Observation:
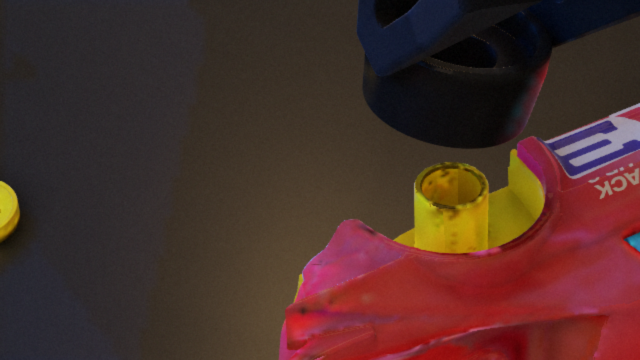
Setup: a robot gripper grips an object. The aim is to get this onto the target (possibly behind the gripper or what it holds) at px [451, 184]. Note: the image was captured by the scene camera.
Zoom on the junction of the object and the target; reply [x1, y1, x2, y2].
[330, 0, 570, 240]
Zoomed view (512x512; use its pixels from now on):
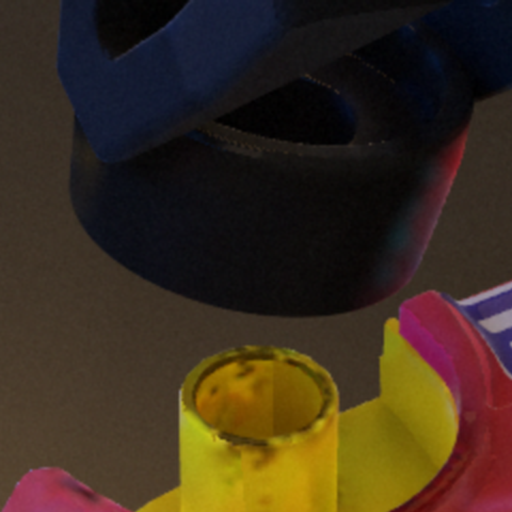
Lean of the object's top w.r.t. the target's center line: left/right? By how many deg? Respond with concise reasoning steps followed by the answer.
Lower end at [245, 216]
10 mm back along its center line: [261, 147]
If it were straight, that would be at [245, 151]
The difference has a component of 16.2 px right
At about 8.28 px/mm, that's 16.2 / 8.28 = 2.0 mm
Its top leans asin(2.0 / 10) = 12° that way, so its lower end points left
Final answer: Right, 12°
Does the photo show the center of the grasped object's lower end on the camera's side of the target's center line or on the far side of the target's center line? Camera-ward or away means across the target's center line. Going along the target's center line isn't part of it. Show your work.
Lower end at [245, 216], target at [258, 394]
Gap along the axis ≈ 26.2 mm
Pushed straight on, it lands at [245, 379]
Its miss has a component of 14.5 px away from the camera
Scale that way ≈ 5.11 px/mm
Offset = 14.5 / 5.11 = 2.8 mm
Final answer: Far side
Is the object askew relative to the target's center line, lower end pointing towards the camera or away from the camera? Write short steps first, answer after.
Lower end at [245, 216]
10 mm back along its center line: [261, 147]
If it were straight, that would be at [245, 151]
The difference has a component of 5.2 px away from the camera
At about 4.96 px/mm, that's 5.2 / 4.96 = 1.0 mm
Its top leans asin(1.0 / 10) = 6° that way, so its lower end points towards the camera
Final answer: Towards
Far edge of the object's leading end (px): [242, 124]
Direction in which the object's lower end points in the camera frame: [-0.16, 0.81, 0.56]
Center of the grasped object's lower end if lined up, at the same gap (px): [259, 230]
